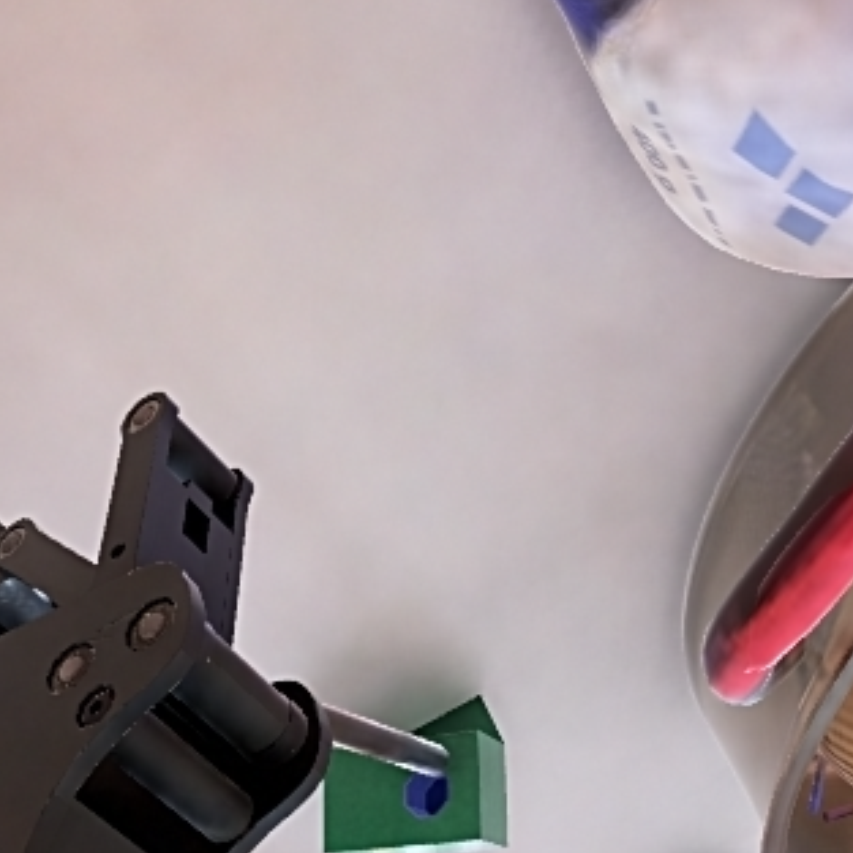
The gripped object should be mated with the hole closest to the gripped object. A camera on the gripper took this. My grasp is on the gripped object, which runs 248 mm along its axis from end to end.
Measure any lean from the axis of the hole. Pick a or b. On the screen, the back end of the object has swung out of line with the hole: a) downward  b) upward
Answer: a
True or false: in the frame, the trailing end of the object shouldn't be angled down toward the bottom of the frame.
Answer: True
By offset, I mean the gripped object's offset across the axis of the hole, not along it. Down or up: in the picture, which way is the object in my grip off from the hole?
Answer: up
